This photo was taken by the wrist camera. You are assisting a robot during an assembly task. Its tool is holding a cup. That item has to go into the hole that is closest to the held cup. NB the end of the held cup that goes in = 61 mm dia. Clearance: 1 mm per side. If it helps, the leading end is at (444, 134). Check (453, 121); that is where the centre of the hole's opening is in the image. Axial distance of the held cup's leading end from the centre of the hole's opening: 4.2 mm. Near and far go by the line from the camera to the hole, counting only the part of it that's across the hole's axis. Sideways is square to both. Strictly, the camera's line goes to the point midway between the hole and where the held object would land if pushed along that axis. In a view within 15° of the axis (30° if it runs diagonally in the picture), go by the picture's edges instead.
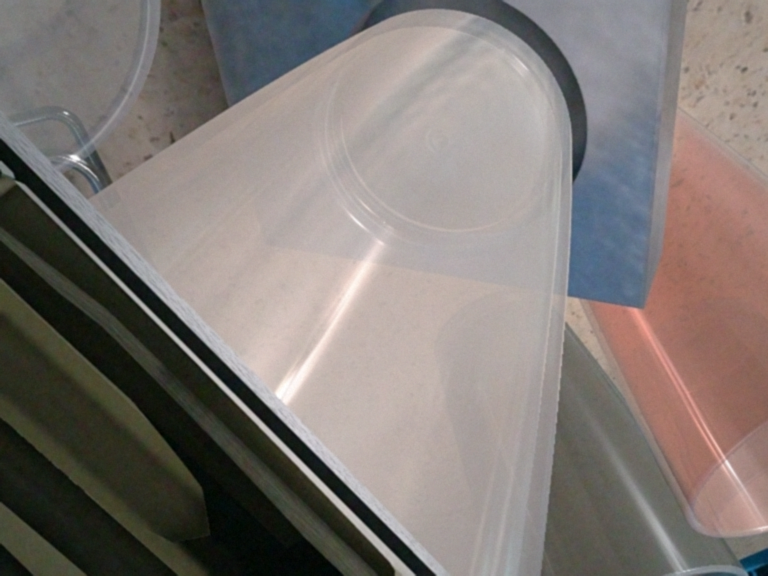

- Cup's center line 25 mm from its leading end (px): (414, 184)
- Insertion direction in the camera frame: [0.41, -0.60, 0.69]
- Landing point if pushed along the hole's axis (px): (450, 126)

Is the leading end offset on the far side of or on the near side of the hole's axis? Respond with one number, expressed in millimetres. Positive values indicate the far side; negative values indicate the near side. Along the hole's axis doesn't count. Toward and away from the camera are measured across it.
1

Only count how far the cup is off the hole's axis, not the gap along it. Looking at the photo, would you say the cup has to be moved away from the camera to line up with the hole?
No

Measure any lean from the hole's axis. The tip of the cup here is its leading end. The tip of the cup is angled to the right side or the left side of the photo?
It is angled to the left side.

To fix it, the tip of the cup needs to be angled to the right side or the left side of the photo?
It needs to be angled to the right side.

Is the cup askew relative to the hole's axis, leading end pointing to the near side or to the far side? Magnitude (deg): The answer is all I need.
7 degrees to the far side

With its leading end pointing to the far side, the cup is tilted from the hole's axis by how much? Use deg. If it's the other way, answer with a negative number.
7
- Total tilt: 8 degrees
